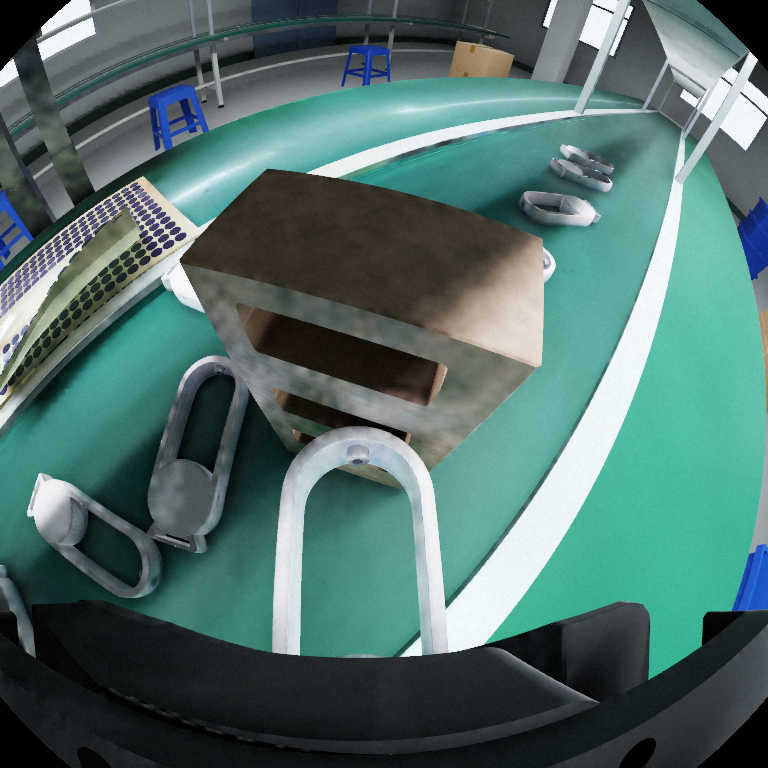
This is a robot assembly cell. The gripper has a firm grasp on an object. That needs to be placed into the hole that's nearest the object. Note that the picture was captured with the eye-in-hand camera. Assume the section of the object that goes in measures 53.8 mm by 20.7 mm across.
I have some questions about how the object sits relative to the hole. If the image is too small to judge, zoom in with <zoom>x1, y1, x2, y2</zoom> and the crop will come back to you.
<zoom>200, 290, 570, 660</zoom>
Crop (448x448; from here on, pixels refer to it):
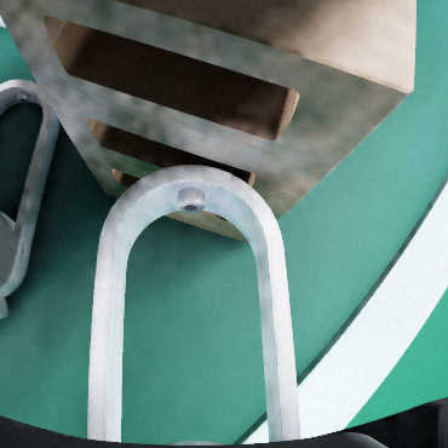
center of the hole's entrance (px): (169, 159)
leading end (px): (191, 176)
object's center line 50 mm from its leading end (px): (191, 330)
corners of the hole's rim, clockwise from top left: (83, 116), (259, 175), (246, 195), (97, 145)
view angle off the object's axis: 61 deg
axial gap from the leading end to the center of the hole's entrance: 4 mm
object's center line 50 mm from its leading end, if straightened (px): (139, 322)
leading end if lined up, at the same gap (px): (165, 168)
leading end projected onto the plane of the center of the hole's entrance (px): (194, 166)
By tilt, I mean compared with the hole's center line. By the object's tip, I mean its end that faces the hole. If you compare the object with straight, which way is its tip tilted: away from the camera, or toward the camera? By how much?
Away from the camera, 15 degrees
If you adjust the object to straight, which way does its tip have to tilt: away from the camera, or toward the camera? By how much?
Toward the camera, 15 degrees
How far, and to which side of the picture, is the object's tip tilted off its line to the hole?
16° to the left
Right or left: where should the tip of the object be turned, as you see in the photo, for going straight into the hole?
right
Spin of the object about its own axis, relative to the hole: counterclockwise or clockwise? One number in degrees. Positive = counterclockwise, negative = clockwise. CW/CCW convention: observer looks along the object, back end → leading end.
4
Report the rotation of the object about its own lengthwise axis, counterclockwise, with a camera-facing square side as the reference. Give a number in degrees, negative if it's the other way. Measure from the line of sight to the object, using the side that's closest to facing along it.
1
